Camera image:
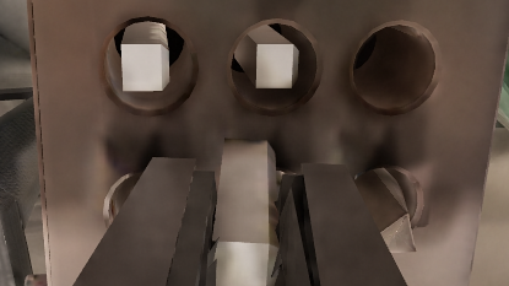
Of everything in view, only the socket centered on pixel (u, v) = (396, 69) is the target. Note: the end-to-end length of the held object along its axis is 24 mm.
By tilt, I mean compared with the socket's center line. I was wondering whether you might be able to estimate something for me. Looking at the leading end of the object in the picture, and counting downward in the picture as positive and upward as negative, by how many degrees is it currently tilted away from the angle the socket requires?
-6°

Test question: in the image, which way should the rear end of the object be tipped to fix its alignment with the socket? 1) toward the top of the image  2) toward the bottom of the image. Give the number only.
1

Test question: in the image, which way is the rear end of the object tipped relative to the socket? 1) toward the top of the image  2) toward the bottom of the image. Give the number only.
2

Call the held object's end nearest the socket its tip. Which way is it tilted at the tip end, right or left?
right

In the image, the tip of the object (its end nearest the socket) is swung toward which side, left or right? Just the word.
right

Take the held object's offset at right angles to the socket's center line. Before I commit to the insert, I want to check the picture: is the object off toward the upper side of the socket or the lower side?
It's off toward the lower side in the picture.

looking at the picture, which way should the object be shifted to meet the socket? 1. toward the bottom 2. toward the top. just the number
2

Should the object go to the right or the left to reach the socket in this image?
The right

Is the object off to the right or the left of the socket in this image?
The left
